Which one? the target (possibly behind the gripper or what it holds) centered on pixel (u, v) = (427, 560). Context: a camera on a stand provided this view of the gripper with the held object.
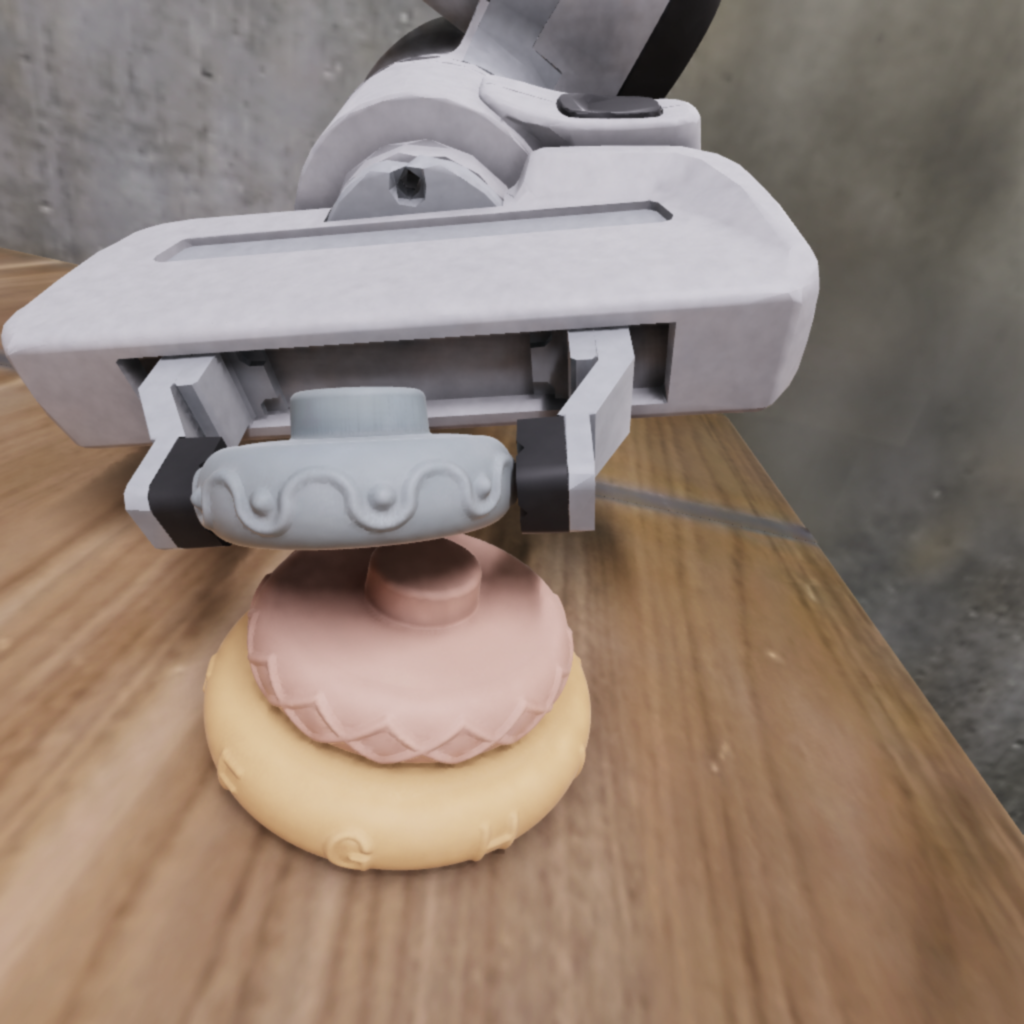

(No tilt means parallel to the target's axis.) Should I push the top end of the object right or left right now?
Right
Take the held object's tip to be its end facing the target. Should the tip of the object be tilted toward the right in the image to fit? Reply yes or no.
no
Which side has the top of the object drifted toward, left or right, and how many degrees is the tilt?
Left, 11°
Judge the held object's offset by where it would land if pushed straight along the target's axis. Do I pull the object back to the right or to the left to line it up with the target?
right
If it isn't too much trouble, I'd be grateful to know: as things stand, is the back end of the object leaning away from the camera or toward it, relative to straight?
Away
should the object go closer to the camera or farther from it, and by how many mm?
farther from the camera, 10 mm
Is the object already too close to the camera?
Yes
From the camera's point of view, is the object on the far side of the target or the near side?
The near side
